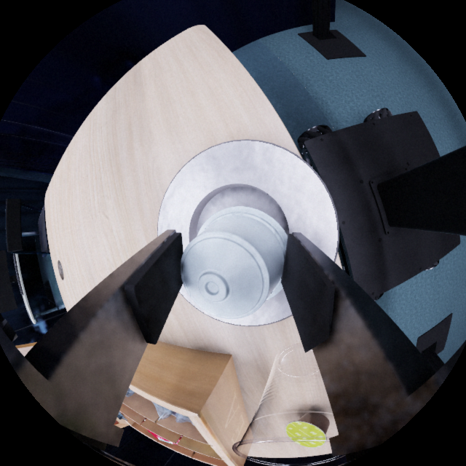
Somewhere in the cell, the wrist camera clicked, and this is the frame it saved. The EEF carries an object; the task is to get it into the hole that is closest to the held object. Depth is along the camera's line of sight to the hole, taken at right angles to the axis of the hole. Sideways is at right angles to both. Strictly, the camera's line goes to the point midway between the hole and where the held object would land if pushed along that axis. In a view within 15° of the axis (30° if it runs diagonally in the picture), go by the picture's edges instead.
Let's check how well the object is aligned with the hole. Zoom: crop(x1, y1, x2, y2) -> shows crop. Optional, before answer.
crop(130, 170, 360, 400)
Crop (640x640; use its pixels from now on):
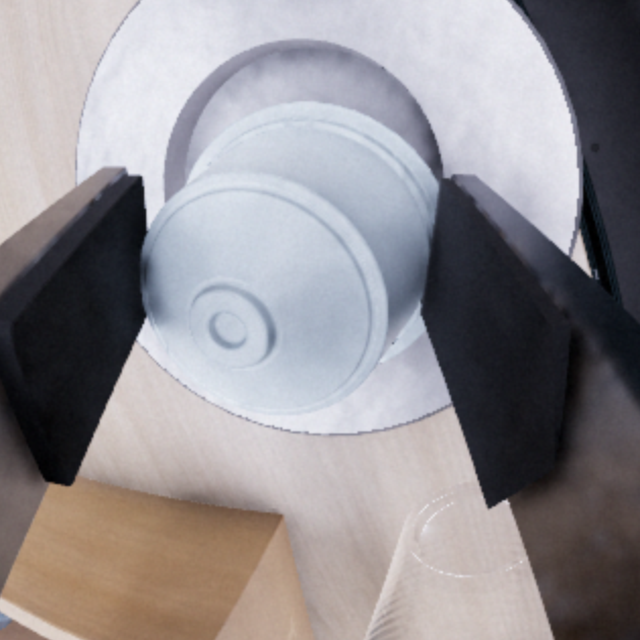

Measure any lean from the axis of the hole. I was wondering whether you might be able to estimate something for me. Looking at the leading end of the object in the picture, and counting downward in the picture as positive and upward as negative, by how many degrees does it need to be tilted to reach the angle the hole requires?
+4°

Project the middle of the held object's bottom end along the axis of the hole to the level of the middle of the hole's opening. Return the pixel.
(315,241)

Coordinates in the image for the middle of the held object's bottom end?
(308,246)

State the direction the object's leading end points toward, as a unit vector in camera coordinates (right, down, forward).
[0.32, -0.17, 0.93]

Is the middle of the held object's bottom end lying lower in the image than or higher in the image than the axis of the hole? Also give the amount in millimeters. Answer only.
lower, 11.5 mm

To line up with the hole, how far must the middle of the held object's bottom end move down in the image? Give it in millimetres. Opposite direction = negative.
-11.5

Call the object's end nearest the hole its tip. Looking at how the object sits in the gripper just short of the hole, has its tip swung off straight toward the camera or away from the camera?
Its tip has swung 3° toward the camera.

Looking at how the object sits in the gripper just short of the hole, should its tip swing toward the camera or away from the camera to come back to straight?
Its tip should swing 3° away from the camera.

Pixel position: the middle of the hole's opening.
(291,188)
